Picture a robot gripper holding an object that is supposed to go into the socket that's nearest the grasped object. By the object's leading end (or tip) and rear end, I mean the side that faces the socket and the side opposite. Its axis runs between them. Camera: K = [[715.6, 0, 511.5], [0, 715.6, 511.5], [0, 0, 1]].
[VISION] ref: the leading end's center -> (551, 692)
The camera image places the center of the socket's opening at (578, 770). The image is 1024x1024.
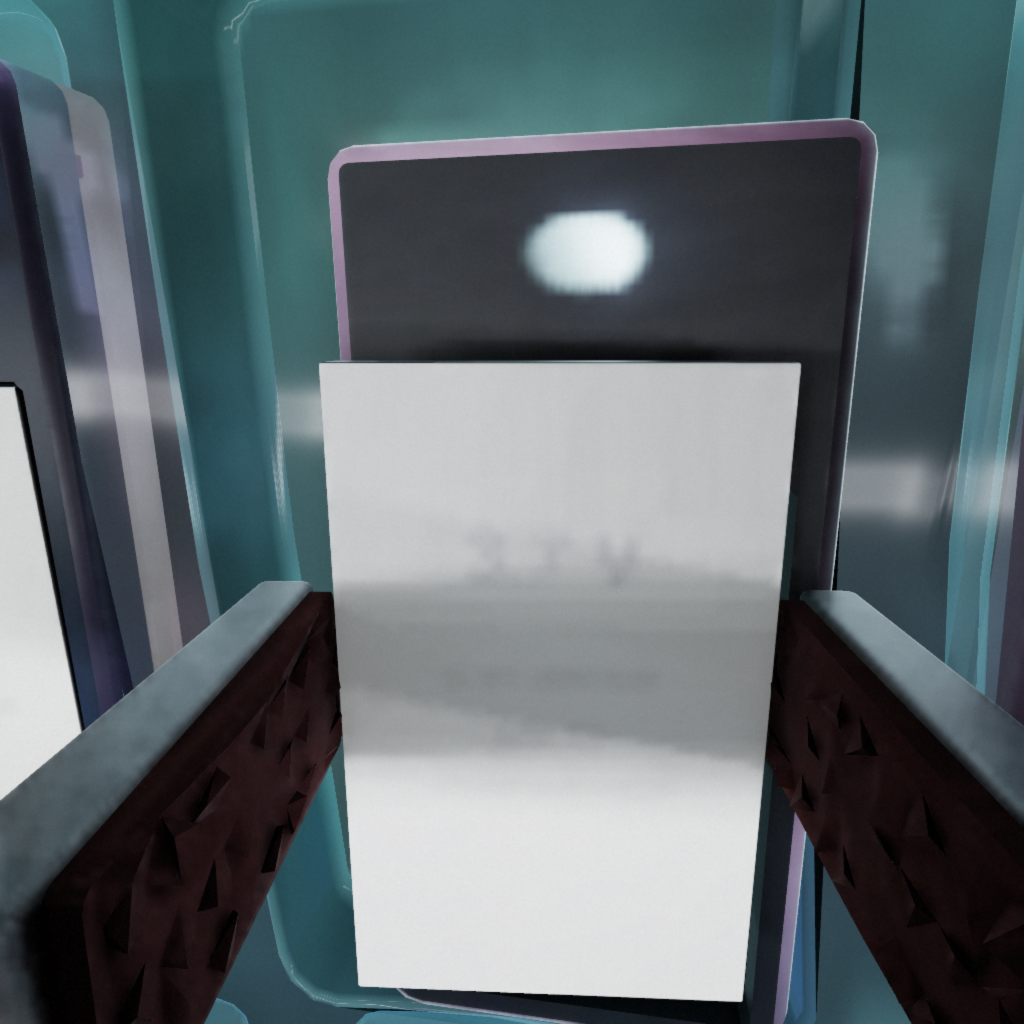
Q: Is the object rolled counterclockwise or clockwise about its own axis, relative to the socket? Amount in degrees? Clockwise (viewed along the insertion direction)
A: 0°

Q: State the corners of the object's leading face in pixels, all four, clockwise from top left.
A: (332, 360), (785, 360), (732, 966), (367, 952)

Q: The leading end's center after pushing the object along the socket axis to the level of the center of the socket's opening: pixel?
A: (558, 662)

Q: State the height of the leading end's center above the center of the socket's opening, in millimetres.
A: 7

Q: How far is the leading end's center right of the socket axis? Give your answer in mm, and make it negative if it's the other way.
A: -4

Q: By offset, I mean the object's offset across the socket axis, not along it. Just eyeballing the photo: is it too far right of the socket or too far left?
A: It's too far left.

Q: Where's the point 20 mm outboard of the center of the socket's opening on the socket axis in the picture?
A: (561, 903)

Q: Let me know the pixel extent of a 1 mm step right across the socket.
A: 8.7

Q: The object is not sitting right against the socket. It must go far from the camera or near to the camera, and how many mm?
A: Far from the camera, by 13 mm.

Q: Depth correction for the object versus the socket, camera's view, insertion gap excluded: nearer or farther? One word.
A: farther

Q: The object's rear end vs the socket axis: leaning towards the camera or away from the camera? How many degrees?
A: 2° towards

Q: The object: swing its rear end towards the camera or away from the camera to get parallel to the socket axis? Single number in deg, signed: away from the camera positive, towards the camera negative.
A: 2
